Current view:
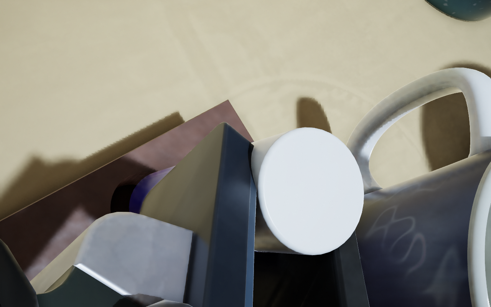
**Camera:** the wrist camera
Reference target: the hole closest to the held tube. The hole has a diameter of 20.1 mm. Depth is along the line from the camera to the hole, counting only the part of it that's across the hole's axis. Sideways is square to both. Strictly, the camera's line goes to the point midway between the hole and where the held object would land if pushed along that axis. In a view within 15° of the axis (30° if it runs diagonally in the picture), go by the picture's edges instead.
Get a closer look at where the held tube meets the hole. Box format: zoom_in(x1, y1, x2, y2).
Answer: zoom_in(120, 10, 380, 270)
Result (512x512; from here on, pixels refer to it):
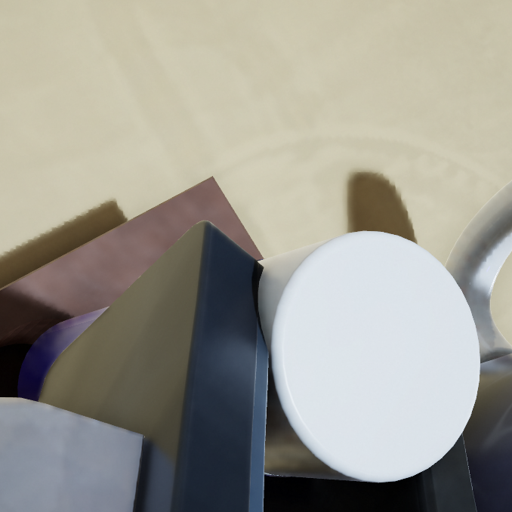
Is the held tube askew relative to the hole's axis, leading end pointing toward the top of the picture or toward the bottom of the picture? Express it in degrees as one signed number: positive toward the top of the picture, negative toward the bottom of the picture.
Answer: 8
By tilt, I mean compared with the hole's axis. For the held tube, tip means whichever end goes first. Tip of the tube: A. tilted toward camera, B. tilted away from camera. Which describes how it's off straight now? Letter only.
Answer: B
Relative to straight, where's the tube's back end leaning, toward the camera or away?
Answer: It's leaning toward the camera.
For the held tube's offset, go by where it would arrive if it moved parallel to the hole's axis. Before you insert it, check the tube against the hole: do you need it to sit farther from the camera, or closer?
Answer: Closer
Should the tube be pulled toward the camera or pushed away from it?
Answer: pulled
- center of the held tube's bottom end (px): (88, 389)
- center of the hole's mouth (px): (56, 390)
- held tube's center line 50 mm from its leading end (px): (274, 367)
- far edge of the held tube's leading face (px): (146, 353)
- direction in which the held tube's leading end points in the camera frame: [-0.46, 0.13, 0.88]
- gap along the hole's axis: 5.4 mm
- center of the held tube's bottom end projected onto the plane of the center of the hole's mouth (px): (75, 396)
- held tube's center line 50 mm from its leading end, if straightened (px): (269, 281)
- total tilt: 9 degrees
